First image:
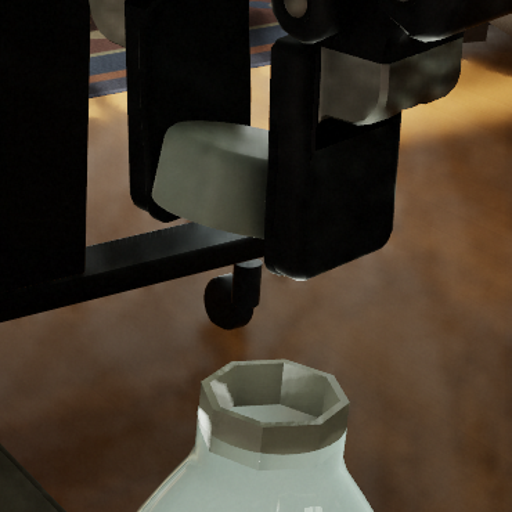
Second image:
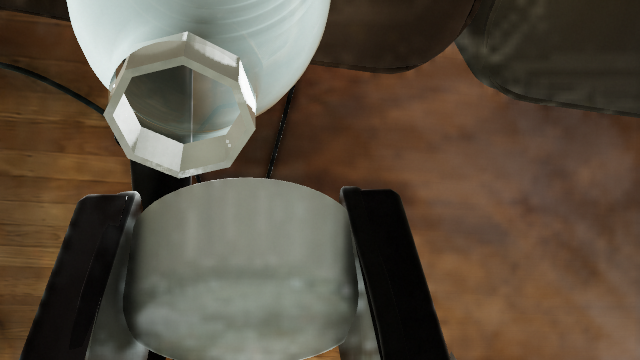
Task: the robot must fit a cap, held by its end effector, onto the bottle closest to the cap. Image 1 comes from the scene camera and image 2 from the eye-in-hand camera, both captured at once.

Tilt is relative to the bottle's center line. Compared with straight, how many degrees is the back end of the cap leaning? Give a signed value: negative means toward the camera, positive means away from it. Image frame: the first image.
+8°

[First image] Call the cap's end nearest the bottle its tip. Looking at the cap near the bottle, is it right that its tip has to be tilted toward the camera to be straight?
No

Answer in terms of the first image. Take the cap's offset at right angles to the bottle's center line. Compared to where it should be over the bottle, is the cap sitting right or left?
left

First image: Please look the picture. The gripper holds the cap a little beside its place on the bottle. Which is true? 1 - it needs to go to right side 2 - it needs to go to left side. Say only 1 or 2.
1

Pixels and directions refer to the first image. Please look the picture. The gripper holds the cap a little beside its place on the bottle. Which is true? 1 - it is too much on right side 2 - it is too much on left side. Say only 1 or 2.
2

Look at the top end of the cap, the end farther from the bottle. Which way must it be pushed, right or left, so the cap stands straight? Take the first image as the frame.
Left

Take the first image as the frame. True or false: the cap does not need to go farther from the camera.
True
